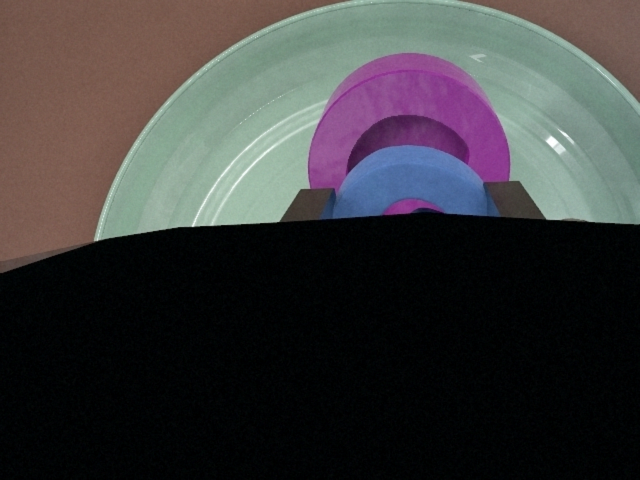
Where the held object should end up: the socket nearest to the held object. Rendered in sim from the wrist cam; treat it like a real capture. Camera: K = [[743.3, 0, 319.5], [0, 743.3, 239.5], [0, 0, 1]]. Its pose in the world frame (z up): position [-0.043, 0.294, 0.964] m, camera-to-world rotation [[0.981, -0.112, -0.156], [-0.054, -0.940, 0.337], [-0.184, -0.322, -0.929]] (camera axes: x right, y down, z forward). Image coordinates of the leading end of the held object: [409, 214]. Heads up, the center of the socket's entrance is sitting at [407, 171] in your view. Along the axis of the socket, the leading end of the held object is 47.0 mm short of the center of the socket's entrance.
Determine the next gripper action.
Shift the held object 6.0 mm farther from the camera. Then slide it straight in.
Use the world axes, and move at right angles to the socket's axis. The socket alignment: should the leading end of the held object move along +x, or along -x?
-x
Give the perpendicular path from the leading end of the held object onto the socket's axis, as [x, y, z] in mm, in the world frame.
[-0.7, -4.4, -4.0]
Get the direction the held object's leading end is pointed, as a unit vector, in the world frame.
[0.00, 0.67, -0.74]
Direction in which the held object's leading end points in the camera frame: [0.10, -0.39, 0.92]
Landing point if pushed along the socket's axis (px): [407, 150]
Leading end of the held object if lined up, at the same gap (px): [409, 240]
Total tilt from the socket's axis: 0°
